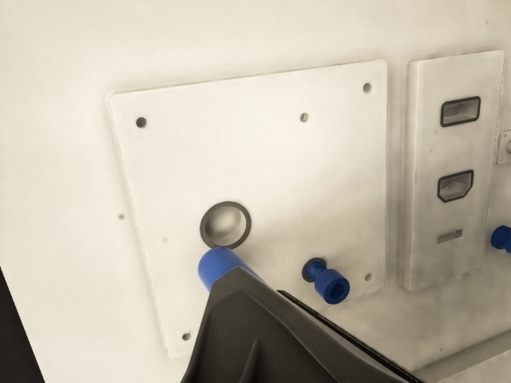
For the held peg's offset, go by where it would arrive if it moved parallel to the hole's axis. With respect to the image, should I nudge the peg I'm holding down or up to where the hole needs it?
up
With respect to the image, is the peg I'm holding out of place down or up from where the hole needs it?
down
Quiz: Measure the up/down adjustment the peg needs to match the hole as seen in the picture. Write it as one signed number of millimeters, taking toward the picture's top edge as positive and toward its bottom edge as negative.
+9.4 mm
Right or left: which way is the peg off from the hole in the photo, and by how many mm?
Left, 7.0 mm
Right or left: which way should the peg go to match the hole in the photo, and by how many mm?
Right, 7.0 mm
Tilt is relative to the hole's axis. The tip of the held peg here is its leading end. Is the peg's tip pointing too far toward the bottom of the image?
Yes
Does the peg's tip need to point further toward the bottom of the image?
No
